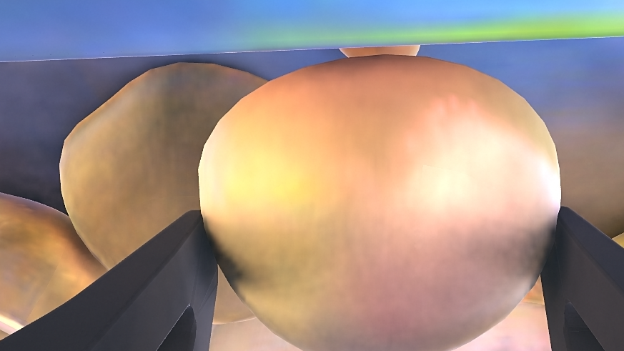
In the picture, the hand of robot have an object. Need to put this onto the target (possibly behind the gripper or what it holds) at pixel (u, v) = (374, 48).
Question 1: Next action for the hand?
It's lined up and straight, so slide it straight on.
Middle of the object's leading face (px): (382, 188)
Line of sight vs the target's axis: 39°
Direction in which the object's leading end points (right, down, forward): [-0.03, -0.69, 0.72]
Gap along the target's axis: 36.3 mm
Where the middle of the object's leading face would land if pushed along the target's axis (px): (376, 42)
